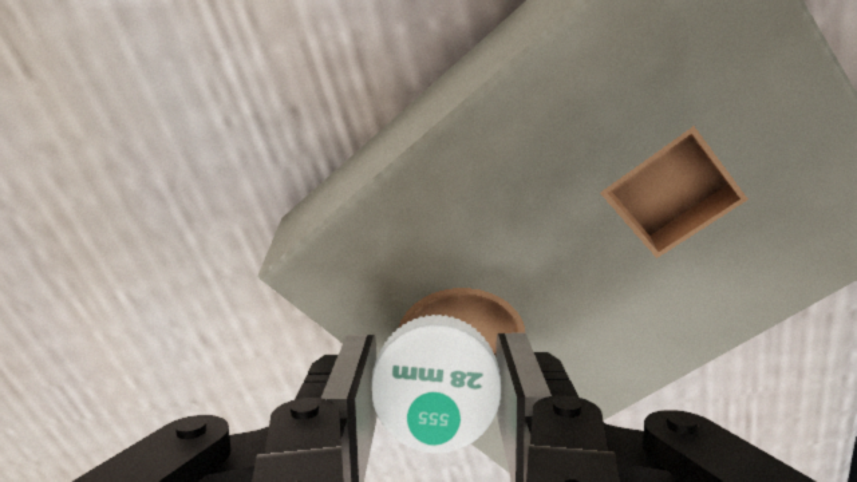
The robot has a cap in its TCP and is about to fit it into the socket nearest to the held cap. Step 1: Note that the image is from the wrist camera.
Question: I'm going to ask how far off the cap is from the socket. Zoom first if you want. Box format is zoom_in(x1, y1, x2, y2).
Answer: zoom_in(280, 192, 570, 482)
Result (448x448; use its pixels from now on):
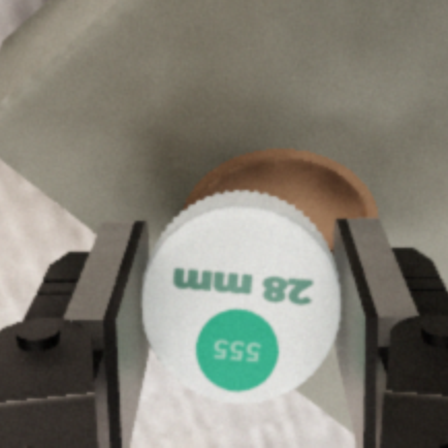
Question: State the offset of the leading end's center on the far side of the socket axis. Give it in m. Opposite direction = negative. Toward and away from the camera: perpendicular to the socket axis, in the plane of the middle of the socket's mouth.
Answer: -0.0027
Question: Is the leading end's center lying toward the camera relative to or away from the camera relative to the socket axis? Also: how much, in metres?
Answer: toward, 0.0027 m
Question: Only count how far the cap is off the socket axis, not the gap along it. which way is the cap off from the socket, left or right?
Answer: left
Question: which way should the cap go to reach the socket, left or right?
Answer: right
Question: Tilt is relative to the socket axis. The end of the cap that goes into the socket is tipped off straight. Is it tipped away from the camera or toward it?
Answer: away
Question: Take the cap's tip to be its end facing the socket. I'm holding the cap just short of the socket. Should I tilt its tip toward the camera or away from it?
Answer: Toward the camera.
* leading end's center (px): [241, 284]
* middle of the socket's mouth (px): [279, 229]
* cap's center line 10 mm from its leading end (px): [241, 298]
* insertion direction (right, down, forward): [0.01, -0.53, 0.85]
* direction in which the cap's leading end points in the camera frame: [0.01, 0.00, 1.00]
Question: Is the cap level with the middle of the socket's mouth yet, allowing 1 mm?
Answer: no
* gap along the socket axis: 0.0165 m
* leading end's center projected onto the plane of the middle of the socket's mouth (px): [241, 218]
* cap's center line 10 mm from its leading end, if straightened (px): [241, 330]
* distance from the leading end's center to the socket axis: 0.0072 m
